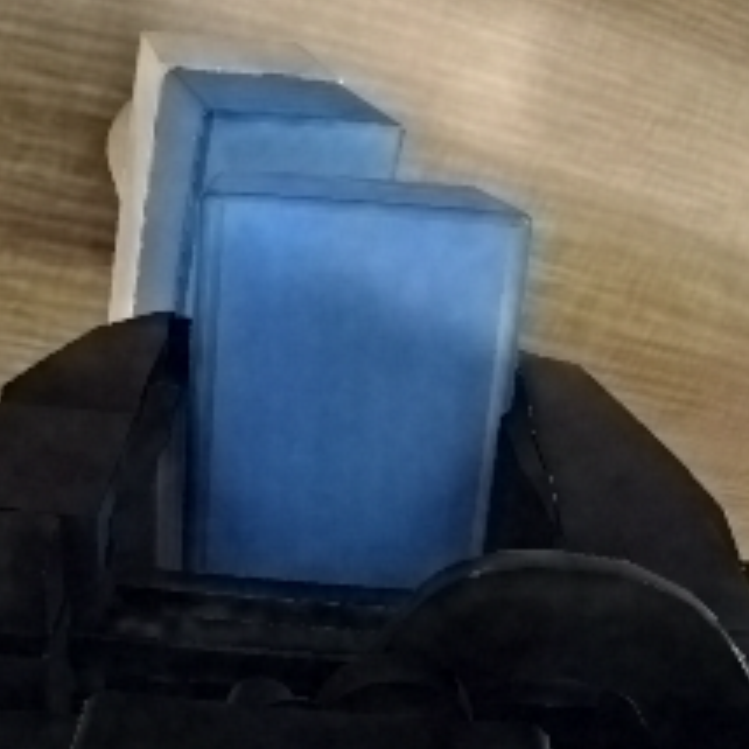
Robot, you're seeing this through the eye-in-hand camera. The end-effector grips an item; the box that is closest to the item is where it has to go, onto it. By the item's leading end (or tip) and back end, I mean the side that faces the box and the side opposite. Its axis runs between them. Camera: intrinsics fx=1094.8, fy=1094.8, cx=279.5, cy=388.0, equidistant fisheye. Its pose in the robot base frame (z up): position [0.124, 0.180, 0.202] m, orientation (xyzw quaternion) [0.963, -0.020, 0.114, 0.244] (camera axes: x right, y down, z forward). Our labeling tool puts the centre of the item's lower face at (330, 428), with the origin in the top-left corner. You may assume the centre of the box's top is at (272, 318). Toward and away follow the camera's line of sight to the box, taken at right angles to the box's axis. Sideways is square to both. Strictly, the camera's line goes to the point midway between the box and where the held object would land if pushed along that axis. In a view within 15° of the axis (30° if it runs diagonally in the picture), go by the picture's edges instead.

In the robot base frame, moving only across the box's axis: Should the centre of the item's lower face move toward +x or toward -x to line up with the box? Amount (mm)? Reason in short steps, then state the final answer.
Move to the right ≈ 0.3 mm, along [0.90, 0.44, 0.00]
Move away from the viewer ≈ -0.2 mm, along [0.44, -0.90, 0.00]
x: 0.3 × 0.9 + -0.2 × 0.44 = 0.2 mm
Answer: +x, 0.2 mm
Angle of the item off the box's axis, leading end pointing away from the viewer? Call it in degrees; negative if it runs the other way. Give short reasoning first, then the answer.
Leading end at (330, 428)
20 mm back along its center line: (330, 490)
If it were straight, that would be at (381, 524)
The difference has a component of 47.1 px toward the viewer
At about 7.61 px/mm, that's 47.1 / 7.61 = 6.2 mm
Its back end leans asin(6.2 / 20) = 18° that way, so its leading end points away from the viewer
Answer: +18
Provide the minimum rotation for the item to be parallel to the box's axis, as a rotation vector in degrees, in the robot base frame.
[12, 16, 0]
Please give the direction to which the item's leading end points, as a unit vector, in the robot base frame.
[0.27, -0.21, -0.94]
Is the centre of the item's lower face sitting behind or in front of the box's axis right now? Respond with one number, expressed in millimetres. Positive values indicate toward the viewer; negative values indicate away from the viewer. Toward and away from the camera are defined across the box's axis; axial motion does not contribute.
-0.2
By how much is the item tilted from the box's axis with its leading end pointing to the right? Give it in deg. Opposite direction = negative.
+8
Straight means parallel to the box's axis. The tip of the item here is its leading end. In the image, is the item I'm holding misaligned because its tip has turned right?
Yes
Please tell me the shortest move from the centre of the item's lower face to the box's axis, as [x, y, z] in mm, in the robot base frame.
[0.1, 0.3, 0.0]
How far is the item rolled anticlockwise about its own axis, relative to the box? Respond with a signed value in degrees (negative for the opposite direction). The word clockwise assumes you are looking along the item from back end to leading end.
+5
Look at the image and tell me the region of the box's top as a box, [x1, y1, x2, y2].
[147, 101, 411, 496]
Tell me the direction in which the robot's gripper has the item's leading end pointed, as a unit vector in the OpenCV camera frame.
[0.04, -0.28, 0.96]
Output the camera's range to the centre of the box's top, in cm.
15.6 cm
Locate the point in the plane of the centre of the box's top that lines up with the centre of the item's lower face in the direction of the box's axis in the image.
(271, 320)
